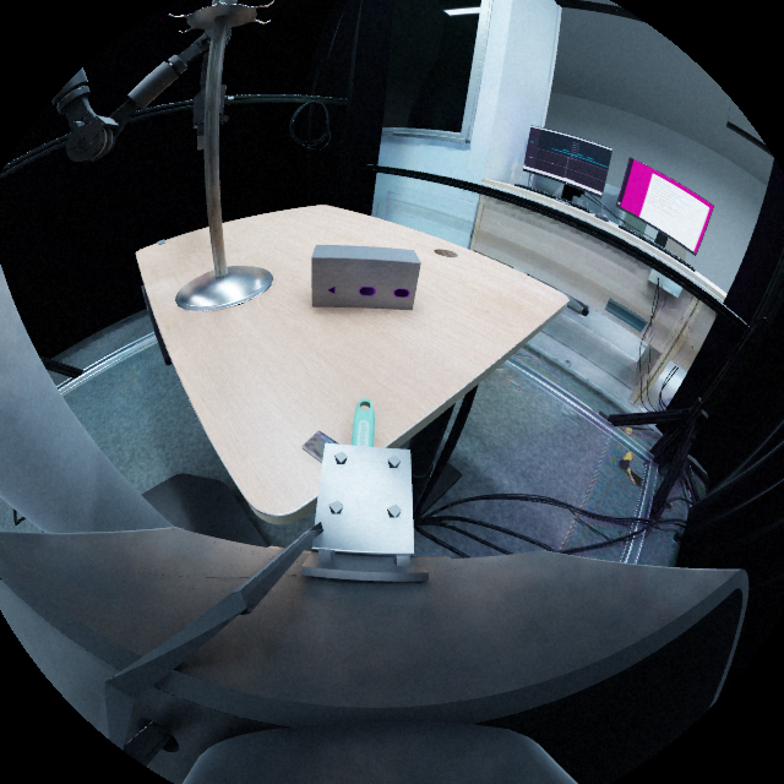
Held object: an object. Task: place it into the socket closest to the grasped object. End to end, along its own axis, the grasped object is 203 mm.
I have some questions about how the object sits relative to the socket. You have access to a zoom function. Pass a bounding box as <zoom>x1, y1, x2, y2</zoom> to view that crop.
<zoom>260, 270, 470, 480</zoom>
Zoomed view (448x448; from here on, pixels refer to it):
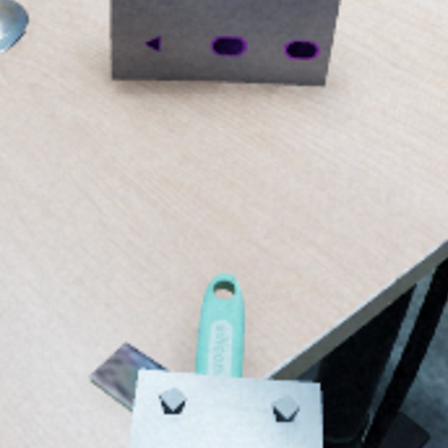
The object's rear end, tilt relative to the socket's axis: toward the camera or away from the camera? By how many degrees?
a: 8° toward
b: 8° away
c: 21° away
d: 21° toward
b
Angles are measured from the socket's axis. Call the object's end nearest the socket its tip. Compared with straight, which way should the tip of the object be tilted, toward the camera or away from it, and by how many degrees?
Away from the camera, 8°
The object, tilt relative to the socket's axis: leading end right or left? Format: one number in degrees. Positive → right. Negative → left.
7
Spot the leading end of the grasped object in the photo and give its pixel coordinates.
(225, 275)
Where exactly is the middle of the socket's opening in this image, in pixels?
(229, 46)
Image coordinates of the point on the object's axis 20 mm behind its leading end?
(221, 325)
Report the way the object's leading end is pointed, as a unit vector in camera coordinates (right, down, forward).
[0.01, -0.79, 0.61]
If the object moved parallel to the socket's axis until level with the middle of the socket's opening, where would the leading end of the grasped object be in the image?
(210, 49)
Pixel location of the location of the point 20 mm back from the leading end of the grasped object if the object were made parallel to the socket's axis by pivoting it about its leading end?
(228, 320)
